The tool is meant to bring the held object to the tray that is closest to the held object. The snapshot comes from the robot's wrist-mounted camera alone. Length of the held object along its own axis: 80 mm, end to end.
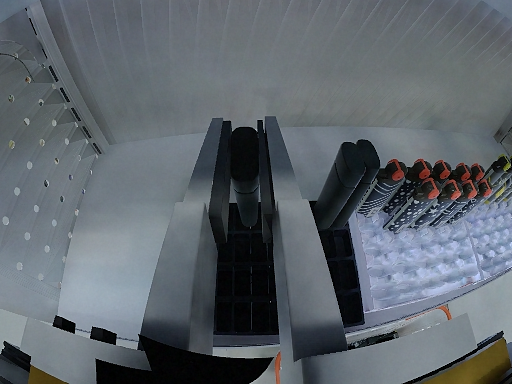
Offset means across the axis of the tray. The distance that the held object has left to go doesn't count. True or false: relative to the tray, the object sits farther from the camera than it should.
False
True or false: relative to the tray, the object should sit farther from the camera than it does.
True
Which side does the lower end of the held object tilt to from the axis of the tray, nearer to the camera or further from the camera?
further
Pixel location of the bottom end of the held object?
(249,210)
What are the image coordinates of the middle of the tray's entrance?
(250,217)
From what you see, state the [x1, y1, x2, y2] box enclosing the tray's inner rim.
[184, 202, 317, 231]
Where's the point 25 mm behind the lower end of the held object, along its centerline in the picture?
(248,199)
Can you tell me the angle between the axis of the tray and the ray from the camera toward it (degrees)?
28°
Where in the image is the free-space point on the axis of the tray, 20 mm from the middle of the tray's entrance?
(249,202)
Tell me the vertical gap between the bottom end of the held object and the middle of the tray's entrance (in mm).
15.3 mm
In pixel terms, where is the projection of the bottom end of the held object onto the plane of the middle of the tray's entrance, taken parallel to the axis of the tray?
(250,221)
